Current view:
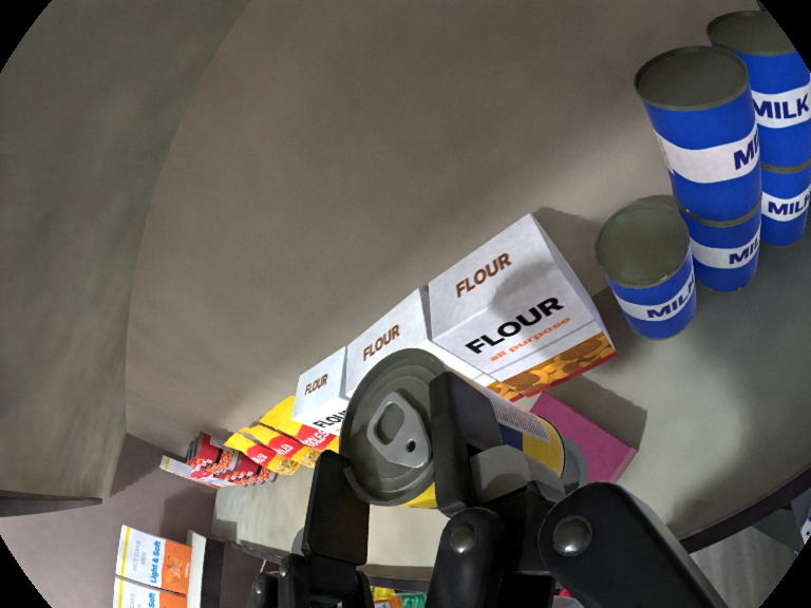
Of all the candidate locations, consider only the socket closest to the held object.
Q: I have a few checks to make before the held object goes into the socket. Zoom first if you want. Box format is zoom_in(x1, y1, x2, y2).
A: zoom_in(310, 198, 720, 608)
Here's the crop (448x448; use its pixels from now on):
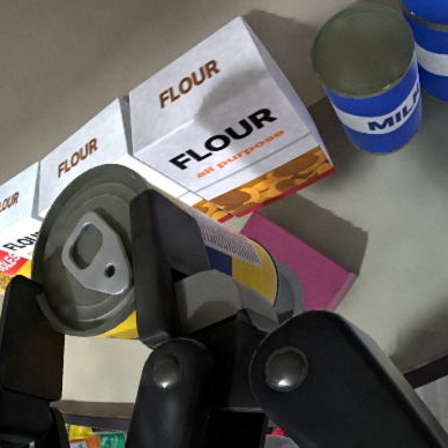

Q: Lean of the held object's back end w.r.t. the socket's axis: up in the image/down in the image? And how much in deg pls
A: Up, 1°

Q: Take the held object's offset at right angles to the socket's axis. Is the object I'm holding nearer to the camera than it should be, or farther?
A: It's nearer than it should be.
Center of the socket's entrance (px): (255, 306)
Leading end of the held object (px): (228, 289)
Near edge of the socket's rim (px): (293, 311)
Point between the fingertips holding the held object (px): (93, 249)
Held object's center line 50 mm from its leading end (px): (168, 273)
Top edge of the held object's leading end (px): (240, 236)
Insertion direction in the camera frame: [0.72, 0.47, 0.52]
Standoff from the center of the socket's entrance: 0.0691 m
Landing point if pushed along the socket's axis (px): (277, 298)
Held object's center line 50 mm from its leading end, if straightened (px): (166, 274)
